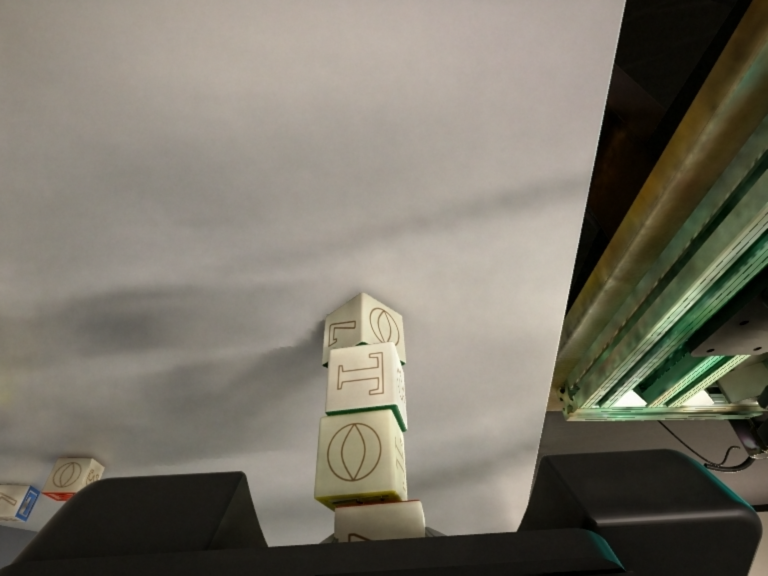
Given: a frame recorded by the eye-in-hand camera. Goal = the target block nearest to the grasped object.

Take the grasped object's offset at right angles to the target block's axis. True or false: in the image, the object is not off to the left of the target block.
True

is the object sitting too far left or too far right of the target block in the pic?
too far right
